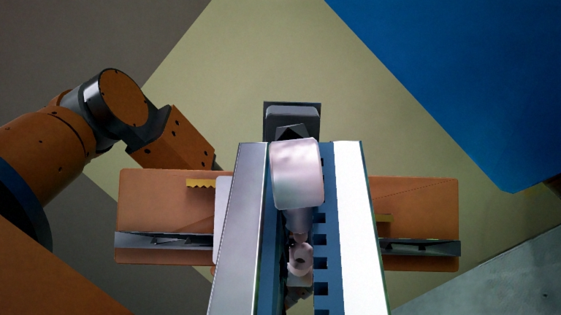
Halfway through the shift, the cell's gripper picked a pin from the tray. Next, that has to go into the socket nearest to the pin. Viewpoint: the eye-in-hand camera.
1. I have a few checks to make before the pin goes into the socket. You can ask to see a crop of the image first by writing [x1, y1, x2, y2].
[250, 170, 350, 270]
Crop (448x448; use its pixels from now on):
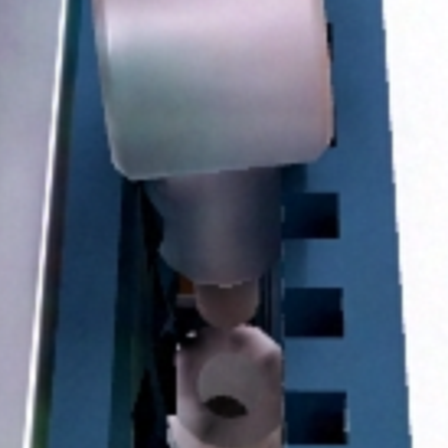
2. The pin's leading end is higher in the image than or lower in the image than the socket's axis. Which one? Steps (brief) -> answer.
Leading end at (227, 299), socket at (229, 385)
Gap along the axis ≈ 3.0 mm
Pushed straight in, it lands at (223, 307)
Its miss has a component of 78.3 px up in the image
Scale that way ≈ 19.56 px/mm
Offset = 78.3 / 19.56 = 4.0 mm
=> Higher
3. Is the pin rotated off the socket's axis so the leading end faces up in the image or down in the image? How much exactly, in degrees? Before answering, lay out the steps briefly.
Leading end at (227, 299)
30 mm back along its center line: (212, 95)
If it were straight, that would be at (286, 184)
The difference has a component of 90.4 px up in the image
At about 26.69 px/mm, that's 90.4 / 26.69 = 3.4 mm
Its tail end leans asin(3.4 / 30) = 7° that way, so its leading end points down in the image
=> Down, 7°
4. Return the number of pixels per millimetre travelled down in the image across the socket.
19.8
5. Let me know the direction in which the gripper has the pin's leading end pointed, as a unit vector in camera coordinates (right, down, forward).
[0.06, 0.41, 0.91]
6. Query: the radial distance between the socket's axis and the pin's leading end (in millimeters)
4.0 mm
